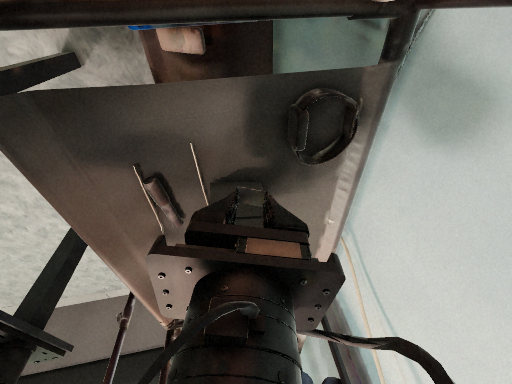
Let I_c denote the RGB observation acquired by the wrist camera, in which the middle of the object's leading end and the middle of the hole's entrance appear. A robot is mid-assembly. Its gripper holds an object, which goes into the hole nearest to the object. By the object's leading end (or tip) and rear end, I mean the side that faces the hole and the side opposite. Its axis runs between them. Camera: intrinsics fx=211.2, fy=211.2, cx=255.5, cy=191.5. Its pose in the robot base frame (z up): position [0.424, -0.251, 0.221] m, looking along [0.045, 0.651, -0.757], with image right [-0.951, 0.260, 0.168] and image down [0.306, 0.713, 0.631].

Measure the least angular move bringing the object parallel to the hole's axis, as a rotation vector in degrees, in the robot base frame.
[0, 0, 0]

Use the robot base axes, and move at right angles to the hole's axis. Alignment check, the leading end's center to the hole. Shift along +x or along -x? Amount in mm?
-x, 0.4 mm

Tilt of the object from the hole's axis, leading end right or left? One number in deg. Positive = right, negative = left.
0

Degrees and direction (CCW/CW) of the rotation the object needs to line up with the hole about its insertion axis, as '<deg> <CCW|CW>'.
19 CCW

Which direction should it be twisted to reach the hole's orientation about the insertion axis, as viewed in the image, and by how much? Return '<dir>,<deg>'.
counterclockwise,19

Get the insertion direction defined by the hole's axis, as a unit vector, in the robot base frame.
[0.37, 0.93, 0.00]

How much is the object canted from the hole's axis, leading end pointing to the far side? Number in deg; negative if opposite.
0

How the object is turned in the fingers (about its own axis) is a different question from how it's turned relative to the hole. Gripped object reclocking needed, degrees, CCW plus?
+7°

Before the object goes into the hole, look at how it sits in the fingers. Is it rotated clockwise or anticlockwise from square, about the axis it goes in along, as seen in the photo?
It's rotated clockwise from square.
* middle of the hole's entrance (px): [249, 217]
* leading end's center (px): [250, 204]
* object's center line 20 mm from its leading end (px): [252, 188]
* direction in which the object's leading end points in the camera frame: [-0.11, 0.78, 0.62]
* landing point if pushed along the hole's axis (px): [248, 217]
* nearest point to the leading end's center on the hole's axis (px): [250, 204]
